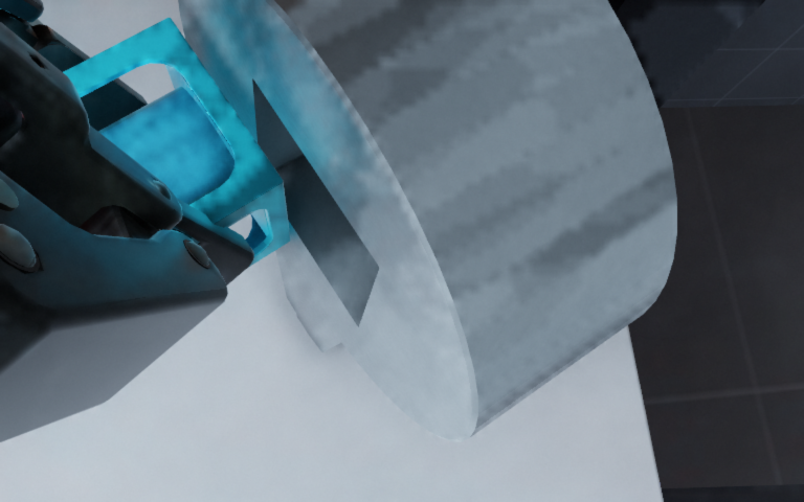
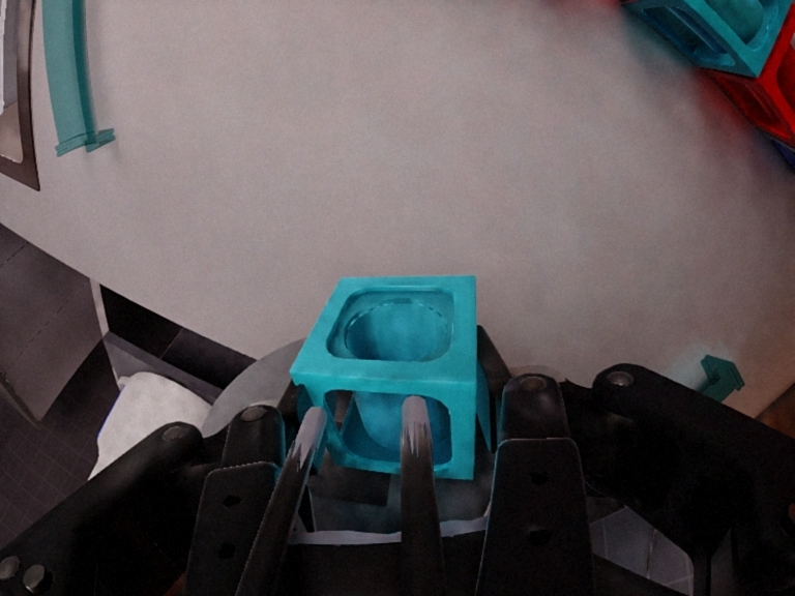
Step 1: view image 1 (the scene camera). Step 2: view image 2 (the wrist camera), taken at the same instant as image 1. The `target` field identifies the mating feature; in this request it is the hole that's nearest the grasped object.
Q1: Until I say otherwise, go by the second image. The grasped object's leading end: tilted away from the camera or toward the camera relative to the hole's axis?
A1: Toward
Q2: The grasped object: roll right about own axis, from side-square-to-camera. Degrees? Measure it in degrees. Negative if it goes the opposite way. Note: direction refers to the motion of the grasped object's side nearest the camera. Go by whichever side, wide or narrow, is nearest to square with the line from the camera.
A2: -16.5
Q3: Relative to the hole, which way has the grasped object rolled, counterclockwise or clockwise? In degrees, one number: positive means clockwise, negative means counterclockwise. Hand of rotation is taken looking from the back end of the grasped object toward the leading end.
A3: 2.6
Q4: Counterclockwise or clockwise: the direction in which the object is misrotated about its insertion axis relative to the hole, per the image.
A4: clockwise
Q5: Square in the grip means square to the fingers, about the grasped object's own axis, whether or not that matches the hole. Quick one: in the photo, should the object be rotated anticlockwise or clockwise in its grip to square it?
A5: It should be rotated anticlockwise in its grip.
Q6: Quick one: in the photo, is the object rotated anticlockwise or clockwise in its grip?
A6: It's rotated clockwise in its grip.
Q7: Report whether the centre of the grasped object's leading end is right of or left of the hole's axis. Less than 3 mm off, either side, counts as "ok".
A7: Right
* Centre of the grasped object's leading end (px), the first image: (236, 139)
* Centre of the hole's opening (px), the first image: (310, 215)
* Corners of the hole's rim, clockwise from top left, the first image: (252, 77), (380, 264), (358, 327), (260, 179)
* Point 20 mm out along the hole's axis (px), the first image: (231, 259)
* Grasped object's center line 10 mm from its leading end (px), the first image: (200, 160)
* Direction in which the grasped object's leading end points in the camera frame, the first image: [0.81, -0.53, 0.24]
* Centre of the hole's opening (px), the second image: (331, 437)
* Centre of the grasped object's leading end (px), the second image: (411, 419)
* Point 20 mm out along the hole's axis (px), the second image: (315, 406)
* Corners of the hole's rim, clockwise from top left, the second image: (292, 383), (402, 388), (386, 506), (255, 487)
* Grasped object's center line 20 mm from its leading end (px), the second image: (404, 381)
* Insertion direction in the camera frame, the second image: [0.12, 0.79, 0.61]
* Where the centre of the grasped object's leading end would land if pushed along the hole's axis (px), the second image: (412, 423)
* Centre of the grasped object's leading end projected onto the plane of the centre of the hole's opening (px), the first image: (247, 134)
